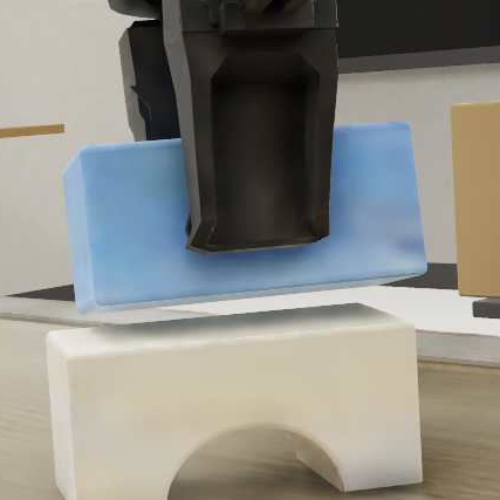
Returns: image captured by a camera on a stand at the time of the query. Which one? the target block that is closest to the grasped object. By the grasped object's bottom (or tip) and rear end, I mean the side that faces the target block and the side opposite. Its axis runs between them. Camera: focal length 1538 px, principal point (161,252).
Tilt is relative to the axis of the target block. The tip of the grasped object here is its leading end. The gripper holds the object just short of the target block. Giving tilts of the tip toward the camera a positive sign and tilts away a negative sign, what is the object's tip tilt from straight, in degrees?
+10°

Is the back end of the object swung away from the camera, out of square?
Yes

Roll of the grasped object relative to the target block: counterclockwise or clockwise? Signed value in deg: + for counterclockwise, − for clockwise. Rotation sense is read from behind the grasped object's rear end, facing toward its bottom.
0

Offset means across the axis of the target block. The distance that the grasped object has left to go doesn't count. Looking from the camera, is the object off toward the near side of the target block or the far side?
Far side

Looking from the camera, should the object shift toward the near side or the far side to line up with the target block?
Near side

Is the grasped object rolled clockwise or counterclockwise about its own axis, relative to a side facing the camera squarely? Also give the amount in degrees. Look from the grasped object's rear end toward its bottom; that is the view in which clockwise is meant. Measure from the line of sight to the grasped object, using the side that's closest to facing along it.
14 degrees counterclockwise

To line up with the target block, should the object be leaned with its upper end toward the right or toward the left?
Its upper end should be leaned toward the right.

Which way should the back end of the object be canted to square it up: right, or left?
It should be canted right.

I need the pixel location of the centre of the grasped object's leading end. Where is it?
(248,295)

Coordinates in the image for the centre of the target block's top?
(225,325)

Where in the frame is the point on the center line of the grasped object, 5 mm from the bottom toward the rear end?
(245,268)

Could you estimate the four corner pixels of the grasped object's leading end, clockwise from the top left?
(75,316), (96,306), (431,273), (380,285)

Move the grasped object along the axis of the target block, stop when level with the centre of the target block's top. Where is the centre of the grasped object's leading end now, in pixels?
(249,319)

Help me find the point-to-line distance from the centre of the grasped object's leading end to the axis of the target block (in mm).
8
